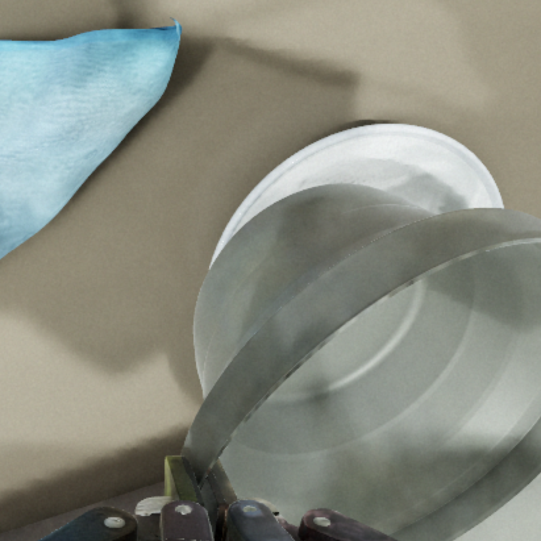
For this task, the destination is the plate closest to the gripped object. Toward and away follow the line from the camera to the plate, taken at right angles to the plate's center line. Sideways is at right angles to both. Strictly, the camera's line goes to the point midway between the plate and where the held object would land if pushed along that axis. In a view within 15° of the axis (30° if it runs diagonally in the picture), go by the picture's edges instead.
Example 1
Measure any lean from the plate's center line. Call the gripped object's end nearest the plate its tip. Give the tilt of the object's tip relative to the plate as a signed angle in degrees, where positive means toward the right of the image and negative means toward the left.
-7°

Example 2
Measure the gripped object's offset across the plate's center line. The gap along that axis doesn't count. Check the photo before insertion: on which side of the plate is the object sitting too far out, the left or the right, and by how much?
The left, 33 mm

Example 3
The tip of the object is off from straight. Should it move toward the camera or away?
toward
